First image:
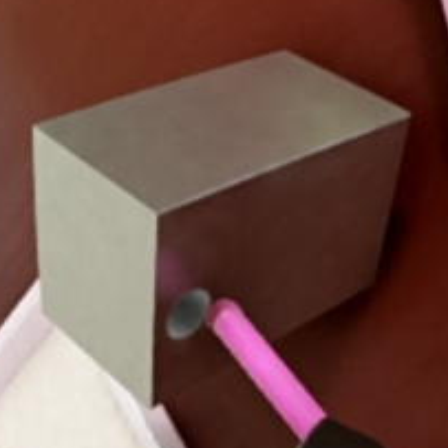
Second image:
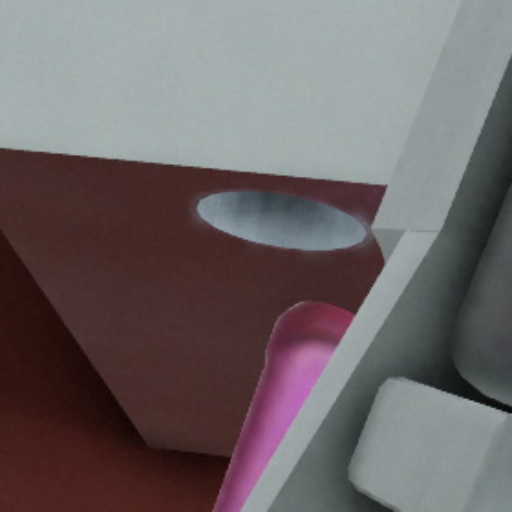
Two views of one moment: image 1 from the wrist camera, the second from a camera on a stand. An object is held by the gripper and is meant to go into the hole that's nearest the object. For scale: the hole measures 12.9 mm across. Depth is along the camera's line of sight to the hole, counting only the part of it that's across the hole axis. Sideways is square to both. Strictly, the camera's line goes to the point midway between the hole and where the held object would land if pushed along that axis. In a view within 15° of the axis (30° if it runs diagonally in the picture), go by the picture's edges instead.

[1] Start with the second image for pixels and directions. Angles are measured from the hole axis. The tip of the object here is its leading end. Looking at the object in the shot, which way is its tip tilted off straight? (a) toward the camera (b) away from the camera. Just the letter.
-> b

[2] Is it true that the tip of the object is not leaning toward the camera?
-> Yes

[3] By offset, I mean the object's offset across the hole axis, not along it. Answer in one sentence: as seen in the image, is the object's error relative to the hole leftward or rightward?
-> Its error is rightward.

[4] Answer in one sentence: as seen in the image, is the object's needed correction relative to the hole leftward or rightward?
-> Its needed correction is leftward.

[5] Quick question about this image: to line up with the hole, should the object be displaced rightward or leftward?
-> It should be displaced leftward.

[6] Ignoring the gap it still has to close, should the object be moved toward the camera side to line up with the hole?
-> Yes

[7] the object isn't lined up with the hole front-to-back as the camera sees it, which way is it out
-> back, away from the camera

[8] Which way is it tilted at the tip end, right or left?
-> right
